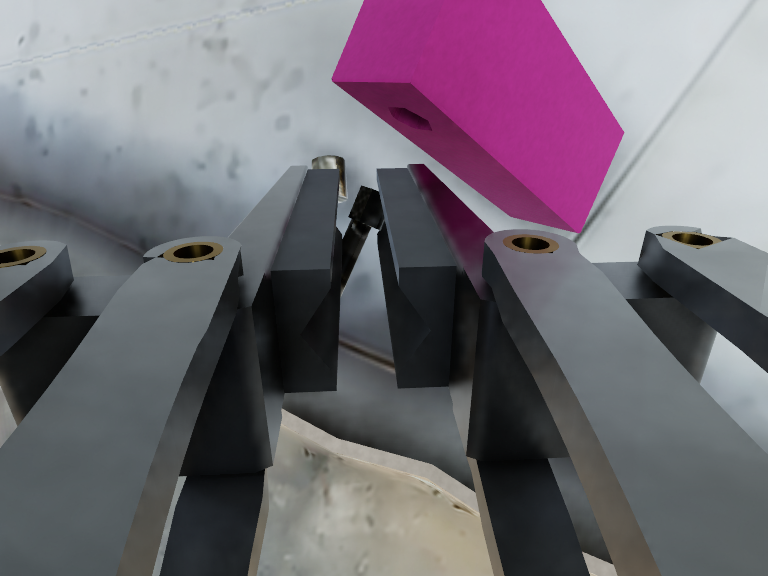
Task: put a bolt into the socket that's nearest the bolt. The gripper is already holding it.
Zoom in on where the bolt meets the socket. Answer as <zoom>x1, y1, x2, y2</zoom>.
<zoom>250, 60, 520, 330</zoom>
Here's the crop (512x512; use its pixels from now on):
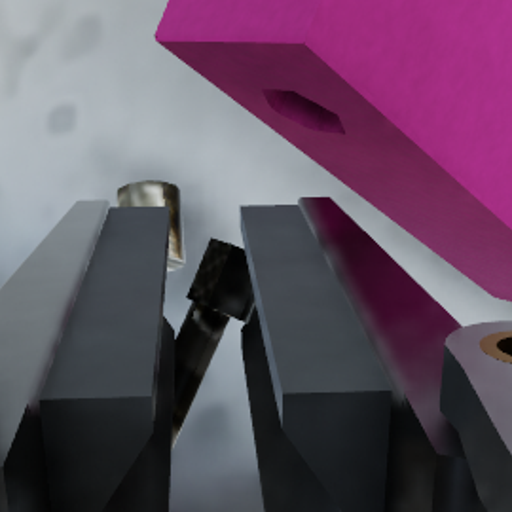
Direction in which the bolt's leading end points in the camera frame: [0.40, -0.91, -0.08]
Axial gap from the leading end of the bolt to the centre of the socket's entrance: 20.3 mm
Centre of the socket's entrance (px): (304, 111)
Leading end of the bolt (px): (242, 250)
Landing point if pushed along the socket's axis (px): (303, 106)

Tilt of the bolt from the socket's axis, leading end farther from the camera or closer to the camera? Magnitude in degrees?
Closer, 3°

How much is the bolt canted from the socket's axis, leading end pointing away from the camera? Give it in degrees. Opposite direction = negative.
-3
